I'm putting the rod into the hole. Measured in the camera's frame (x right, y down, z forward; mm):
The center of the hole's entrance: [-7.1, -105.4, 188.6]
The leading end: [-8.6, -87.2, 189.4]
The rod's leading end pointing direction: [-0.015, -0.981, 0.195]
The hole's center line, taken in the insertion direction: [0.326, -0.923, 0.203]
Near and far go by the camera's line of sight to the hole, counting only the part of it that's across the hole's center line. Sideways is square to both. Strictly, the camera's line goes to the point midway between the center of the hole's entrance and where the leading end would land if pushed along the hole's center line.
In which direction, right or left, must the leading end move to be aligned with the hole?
left
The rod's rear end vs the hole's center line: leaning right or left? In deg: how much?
19 degrees right
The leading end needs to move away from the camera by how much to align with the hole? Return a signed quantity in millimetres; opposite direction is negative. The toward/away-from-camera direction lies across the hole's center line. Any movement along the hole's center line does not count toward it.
-3.2
